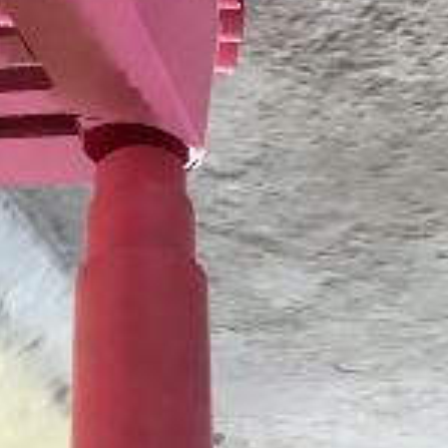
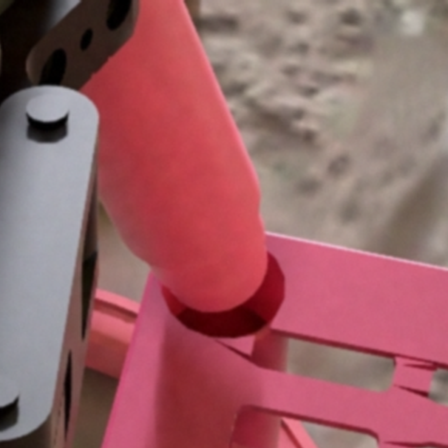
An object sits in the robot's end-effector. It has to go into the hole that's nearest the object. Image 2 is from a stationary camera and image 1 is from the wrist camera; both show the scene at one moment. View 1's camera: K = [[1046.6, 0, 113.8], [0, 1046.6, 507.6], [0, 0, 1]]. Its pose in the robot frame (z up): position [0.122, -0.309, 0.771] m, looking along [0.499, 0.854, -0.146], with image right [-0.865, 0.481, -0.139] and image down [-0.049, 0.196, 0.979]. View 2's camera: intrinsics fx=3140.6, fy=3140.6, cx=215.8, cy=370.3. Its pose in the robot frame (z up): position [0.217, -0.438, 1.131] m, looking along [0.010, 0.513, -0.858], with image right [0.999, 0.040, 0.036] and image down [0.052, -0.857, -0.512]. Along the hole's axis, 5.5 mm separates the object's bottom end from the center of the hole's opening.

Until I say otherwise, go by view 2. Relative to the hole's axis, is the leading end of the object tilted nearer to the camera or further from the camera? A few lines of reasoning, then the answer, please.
Leading end at (216, 264)
50 mm back along its center line: (153, 132)
If it were straight, that would be at (227, 92)
The difference has a component of 37.7 px nearer to the camera
At about 5.19 px/mm, that's 37.7 / 5.19 = 7.3 mm
Its rear end leans asin(7.3 / 50) = 8° that way, so its leading end points further from the camera
=> further

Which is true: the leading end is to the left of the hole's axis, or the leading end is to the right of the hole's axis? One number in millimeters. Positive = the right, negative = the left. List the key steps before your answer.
Leading end at (216, 264), hole at (223, 286)
Gap along the axis ≈ 5.5 mm
Pushed straight in, it lands at (215, 281)
Its miss has a component of 8.8 px to the left
Scale that way ≈ 5.79 px/mm
Offset = 8.8 / 5.79 = 1.5 mm
=> -1.5

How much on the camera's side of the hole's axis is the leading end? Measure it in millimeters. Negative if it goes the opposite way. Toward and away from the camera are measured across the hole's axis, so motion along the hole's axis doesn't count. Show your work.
View 2: leading end at (216, 264), hole at (223, 286)
View 1: leading end at (140, 177), hole at (135, 149)
Let g be the gap along the axis, d the offset away from view 2's camera, and s the offset to the right in view 2
s ≈ -1.5 mm
In view 2 it looks 3.7 mm out along the axis: 0.54 g + 0.84 d = 3.7
In view 1 it looks 4.9 mm out along the axis: 0.89 g + 0.39 d + 0.24 s = 4.9
Solving: g = 5.5 mm, d = 0.8 mm
=> -0.8
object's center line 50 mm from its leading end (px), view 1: (141, 408)
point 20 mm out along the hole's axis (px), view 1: (121, 247)
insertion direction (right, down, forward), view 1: [0.14, -0.98, 0.15]
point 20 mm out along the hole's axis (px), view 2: (228, 222)
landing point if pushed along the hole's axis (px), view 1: (144, 151)

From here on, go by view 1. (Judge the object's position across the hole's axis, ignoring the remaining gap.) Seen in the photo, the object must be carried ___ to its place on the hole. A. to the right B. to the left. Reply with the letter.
B

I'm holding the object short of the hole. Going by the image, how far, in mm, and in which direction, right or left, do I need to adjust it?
1.7 mm, left

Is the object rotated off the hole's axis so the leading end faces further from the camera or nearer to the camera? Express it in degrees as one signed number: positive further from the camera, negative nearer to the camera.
+14

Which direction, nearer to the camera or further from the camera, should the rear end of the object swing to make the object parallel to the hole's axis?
further
